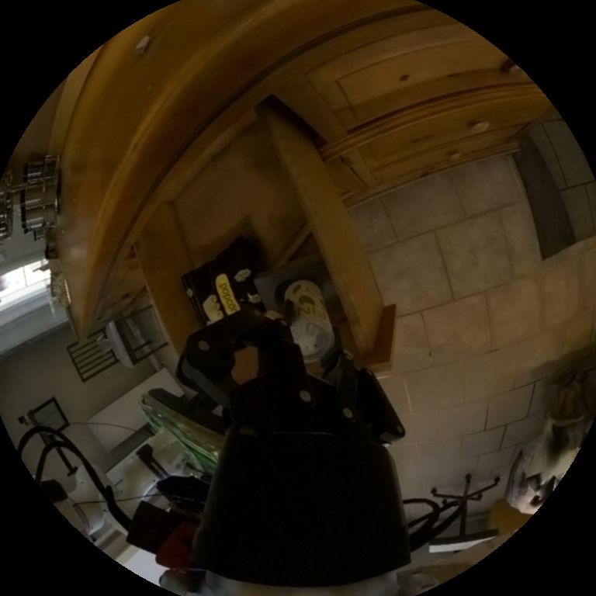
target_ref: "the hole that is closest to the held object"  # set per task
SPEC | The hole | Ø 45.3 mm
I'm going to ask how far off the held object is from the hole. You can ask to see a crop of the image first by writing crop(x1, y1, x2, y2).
crop(230, 230, 370, 370)
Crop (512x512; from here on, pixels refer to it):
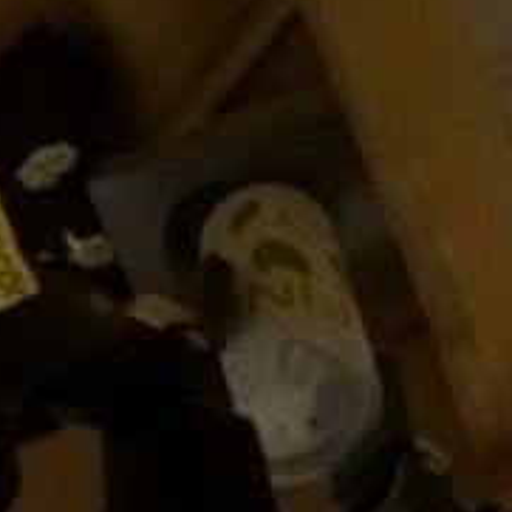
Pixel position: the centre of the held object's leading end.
(267, 244)
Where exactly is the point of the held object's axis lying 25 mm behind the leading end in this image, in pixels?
(271, 277)
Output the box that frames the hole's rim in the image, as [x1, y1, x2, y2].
[162, 180, 301, 306]
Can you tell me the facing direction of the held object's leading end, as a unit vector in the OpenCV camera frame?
[-0.02, -0.38, 0.93]
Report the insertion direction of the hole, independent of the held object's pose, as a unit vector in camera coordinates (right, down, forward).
[0.08, -0.43, 0.90]
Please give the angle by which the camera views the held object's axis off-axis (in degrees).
22
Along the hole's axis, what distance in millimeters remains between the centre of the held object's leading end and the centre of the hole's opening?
9.6 mm
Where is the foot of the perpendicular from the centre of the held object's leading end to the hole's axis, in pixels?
(227, 259)
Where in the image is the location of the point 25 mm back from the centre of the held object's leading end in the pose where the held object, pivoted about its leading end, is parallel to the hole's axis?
(262, 282)
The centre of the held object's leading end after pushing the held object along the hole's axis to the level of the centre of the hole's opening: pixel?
(269, 231)
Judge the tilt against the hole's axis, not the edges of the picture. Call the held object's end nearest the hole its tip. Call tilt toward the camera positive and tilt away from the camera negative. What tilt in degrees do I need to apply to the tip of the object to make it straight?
+5°
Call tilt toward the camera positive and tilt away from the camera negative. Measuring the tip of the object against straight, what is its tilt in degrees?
-5°
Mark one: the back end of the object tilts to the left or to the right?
right
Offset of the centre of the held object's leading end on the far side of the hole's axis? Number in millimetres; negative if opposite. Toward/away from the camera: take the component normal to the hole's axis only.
-7.4
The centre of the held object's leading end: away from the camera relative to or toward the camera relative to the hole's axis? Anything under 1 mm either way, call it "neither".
toward
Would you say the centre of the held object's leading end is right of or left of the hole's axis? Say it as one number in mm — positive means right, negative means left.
+11.3
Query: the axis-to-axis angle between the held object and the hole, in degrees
7
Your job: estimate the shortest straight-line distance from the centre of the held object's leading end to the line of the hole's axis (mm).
13.5
